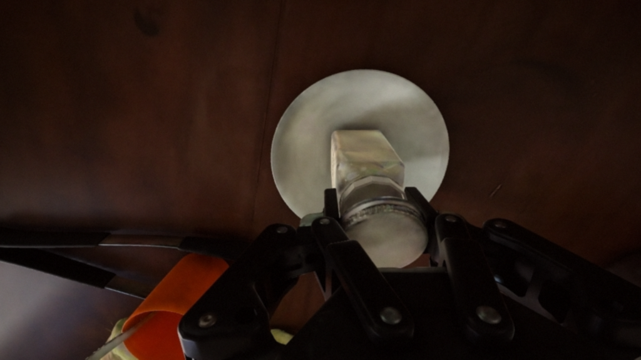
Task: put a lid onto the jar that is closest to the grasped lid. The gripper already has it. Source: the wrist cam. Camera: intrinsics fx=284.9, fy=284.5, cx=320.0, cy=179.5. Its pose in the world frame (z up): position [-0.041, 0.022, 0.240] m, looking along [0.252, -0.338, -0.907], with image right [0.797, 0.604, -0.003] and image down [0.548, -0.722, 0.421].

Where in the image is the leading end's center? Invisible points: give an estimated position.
(379, 229)
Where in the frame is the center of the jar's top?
(374, 212)
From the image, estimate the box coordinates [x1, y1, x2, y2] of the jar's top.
[340, 181, 409, 240]
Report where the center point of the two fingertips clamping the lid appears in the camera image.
(368, 200)
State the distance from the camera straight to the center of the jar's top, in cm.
16.1 cm
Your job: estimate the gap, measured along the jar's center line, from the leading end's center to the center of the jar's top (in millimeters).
16.2 mm
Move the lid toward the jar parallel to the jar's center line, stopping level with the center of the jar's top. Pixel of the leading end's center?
(374, 212)
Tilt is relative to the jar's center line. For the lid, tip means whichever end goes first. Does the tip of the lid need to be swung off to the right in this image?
No.
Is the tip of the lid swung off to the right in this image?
Yes.
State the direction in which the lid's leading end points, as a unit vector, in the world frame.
[-0.11, 0.15, -0.98]
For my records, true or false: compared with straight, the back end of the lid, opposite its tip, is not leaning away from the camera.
False
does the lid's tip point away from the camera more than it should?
no
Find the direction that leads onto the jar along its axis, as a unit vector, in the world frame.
[0.00, 0.00, -1.00]
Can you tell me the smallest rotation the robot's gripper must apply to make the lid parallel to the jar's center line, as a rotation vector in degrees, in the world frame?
[-8, -6, 0]
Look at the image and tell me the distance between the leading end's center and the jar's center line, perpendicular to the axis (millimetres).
0.4 mm
